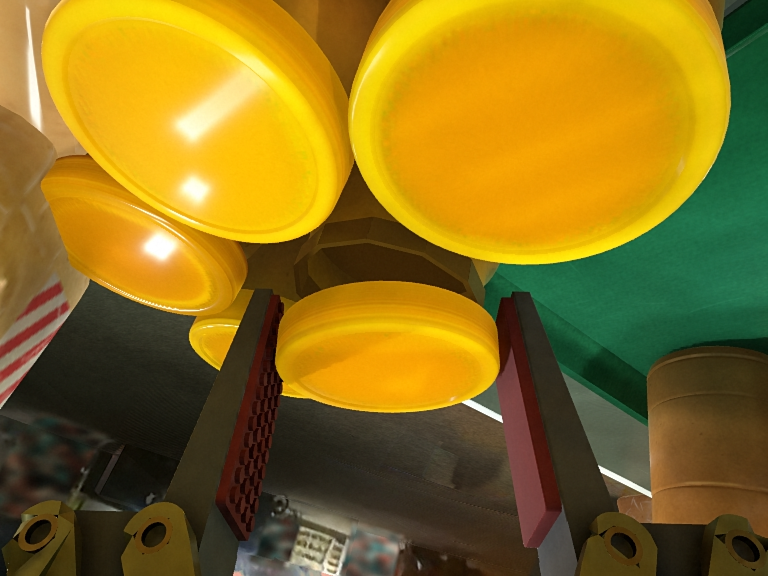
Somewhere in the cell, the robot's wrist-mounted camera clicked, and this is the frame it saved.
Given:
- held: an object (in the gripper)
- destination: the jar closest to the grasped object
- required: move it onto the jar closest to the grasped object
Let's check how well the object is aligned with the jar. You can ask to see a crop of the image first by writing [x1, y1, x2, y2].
[240, 160, 590, 510]
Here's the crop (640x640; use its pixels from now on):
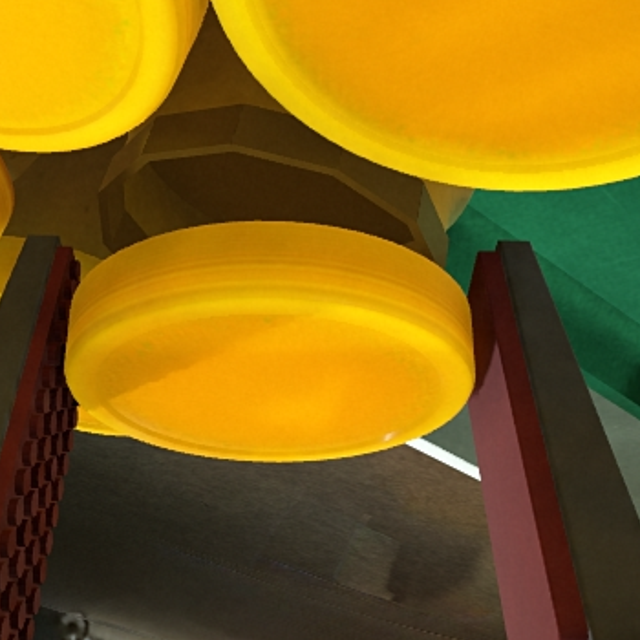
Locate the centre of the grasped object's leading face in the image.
(270, 331)
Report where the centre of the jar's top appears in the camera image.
(263, 261)
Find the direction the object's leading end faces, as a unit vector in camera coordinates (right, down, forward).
[0.02, -0.83, 0.55]
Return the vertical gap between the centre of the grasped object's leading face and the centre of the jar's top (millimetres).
8.2
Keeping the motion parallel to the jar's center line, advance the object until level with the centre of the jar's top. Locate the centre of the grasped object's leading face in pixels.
(282, 285)
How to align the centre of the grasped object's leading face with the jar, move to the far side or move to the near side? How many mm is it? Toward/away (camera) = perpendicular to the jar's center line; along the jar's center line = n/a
5.7 mm to the near side
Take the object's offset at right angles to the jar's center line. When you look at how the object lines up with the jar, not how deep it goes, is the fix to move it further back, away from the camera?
No
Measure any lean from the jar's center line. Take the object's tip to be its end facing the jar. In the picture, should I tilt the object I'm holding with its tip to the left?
No
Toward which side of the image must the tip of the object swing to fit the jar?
Right
